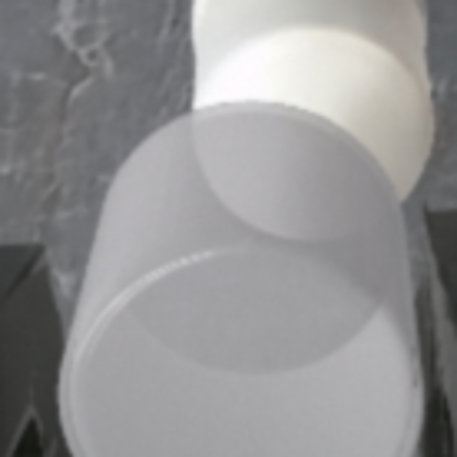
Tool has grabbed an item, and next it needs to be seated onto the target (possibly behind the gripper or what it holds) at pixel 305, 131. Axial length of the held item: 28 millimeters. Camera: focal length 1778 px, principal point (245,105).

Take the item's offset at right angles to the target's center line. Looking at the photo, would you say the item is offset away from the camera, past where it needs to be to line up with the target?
Yes

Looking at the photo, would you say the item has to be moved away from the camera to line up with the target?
No

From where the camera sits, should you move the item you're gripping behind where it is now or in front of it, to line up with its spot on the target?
In front

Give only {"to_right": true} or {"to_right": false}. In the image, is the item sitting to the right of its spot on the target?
{"to_right": false}

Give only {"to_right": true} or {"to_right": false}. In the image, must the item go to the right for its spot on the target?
{"to_right": true}

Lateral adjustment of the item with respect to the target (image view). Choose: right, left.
Right
